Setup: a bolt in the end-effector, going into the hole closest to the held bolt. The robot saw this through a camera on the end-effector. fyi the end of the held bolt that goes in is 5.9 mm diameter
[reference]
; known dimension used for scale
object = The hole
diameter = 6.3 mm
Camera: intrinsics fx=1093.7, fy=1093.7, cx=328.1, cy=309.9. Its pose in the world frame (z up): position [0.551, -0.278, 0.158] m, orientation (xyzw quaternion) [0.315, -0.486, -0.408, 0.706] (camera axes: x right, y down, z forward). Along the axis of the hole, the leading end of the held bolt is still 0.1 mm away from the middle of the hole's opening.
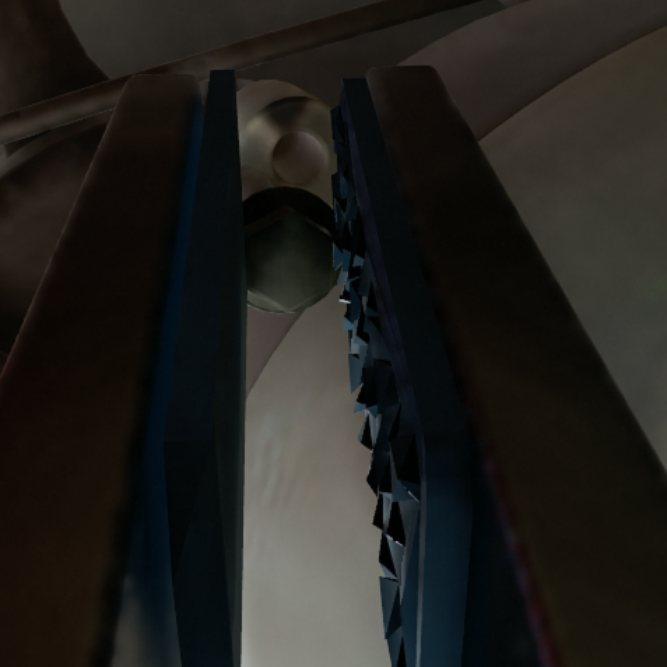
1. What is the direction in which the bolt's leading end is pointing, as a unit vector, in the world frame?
[-1.00, -0.02, 0.01]
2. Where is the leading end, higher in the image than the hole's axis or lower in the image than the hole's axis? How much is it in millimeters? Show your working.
Leading end at (245, 188), hole at (298, 158)
Gap along the axis ≈ 0.1 mm
Pushed straight in, it lands at (245, 188)
Its miss has a component of 28.0 px toward the bottom of the picture
Scale that way ≈ 8.05 px/mm
Offset = 28.0 / 8.05 = 3.5 mm
Final answer: lower, 3.5 mm
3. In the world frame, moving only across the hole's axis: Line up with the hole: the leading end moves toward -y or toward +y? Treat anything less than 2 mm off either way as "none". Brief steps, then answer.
Move to the right ≈ 6.7 mm, along [0.02, -0.90, 0.44]
Move toward the bottom of the picture ≈ -3.5 mm, along [-0.01, 0.44, 0.90]
y: 6.7 × -0.9 + -3.5 × 0.44 = -7.6 mm
Final answer: -y
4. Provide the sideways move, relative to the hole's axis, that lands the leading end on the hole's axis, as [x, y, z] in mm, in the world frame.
[0.2, -7.6, -0.2]
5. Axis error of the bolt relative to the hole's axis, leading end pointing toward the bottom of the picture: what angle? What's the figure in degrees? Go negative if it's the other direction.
0
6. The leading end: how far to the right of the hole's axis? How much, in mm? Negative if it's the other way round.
-6.7
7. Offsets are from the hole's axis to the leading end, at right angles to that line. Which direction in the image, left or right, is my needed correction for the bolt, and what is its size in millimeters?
Right, 6.7 mm
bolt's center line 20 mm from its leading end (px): (264, 220)
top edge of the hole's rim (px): (298, 132)
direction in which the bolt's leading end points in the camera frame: [-0.17, -0.28, 0.95]
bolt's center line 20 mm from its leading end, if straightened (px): (264, 221)
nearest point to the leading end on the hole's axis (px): (299, 158)
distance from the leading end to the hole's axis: 7.6 mm
